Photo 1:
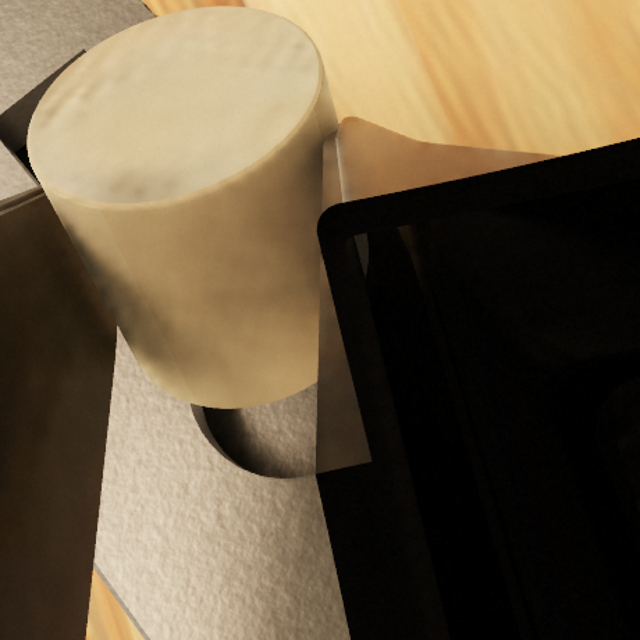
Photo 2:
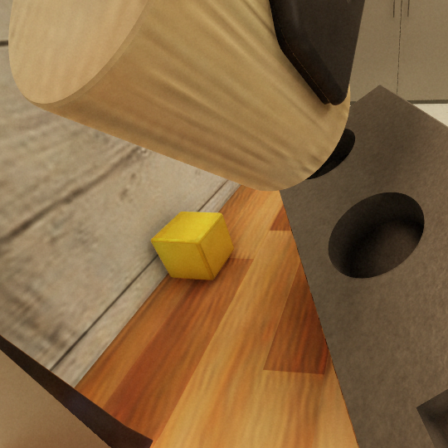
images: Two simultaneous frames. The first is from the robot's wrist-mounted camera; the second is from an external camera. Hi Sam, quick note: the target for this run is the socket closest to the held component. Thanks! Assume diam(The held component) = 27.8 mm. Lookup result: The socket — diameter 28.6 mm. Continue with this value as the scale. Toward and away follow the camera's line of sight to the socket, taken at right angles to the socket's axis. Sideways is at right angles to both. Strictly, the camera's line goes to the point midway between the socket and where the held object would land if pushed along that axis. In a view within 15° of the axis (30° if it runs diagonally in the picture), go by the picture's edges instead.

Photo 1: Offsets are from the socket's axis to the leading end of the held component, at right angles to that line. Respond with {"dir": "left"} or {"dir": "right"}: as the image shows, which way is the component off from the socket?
{"dir": "left"}

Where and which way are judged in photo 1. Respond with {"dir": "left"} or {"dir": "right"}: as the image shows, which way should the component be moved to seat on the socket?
{"dir": "right"}

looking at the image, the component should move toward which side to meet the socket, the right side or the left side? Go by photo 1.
the right side

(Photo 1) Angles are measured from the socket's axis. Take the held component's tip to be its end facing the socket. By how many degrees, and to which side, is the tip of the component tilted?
9° to the right

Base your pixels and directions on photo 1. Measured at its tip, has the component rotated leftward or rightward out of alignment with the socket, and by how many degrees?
Rightward, 9°

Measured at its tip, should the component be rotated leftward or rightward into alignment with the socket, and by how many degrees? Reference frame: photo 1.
Leftward, 9°

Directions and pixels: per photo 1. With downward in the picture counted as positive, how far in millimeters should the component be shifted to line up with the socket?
+2.8 mm

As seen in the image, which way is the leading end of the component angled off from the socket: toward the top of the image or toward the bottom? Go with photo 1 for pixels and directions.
bottom

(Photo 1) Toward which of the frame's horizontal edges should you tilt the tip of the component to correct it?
Toward the top edge
